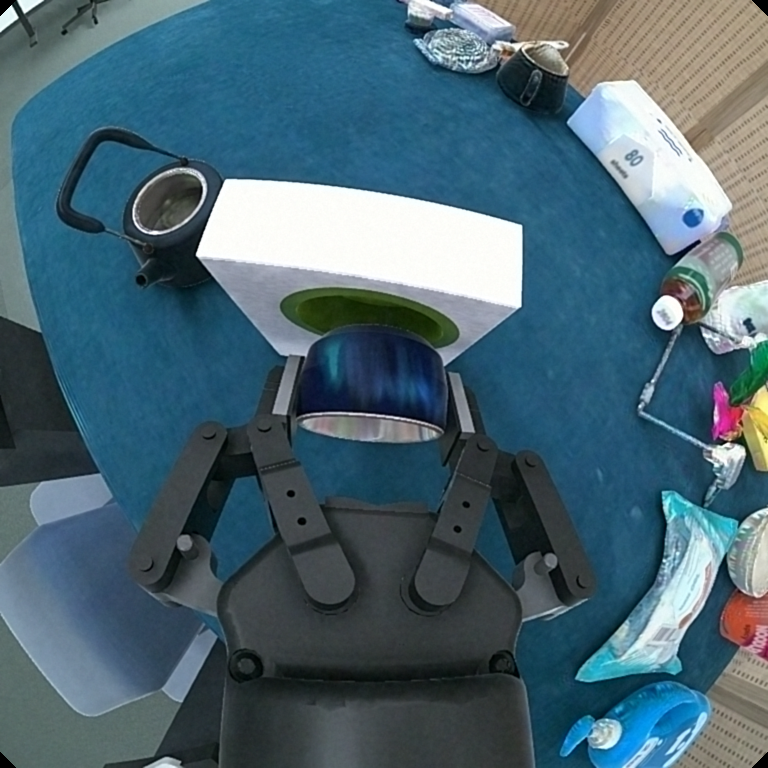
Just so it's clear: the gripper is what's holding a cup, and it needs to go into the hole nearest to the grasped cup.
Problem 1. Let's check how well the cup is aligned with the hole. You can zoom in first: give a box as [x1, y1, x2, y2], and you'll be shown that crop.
[280, 170, 610, 500]
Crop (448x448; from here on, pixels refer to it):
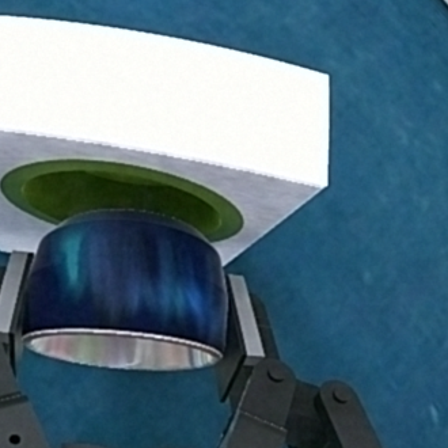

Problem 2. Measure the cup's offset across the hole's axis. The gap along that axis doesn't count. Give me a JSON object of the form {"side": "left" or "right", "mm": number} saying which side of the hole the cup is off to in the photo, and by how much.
{"side": "right", "mm": 5.0}

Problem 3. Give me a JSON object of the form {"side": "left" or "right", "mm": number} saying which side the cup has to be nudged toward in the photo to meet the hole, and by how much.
{"side": "left", "mm": 5.0}

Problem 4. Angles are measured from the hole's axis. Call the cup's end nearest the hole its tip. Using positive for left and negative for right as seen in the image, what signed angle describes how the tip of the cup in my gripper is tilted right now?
4°

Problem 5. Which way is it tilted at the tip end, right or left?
left

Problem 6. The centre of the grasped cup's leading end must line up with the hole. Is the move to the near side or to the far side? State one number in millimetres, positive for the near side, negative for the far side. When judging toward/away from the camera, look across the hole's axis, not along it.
3.1

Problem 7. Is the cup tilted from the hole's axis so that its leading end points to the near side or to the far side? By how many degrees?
8 degrees to the far side

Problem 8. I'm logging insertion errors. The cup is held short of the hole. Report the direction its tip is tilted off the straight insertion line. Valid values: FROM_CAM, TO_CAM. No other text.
FROM_CAM
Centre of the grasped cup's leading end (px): (131, 241)
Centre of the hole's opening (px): (120, 210)
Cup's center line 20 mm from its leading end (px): (125, 301)
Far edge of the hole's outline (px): (117, 235)
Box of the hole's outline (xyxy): [21, 170, 221, 240]
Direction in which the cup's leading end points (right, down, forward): [0.08, -0.95, 0.29]
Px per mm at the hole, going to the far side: 0.9
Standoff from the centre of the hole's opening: 8.8 mm
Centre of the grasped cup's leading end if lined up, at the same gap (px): (116, 236)
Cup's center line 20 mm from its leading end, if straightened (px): (121, 302)
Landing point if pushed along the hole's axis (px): (135, 216)
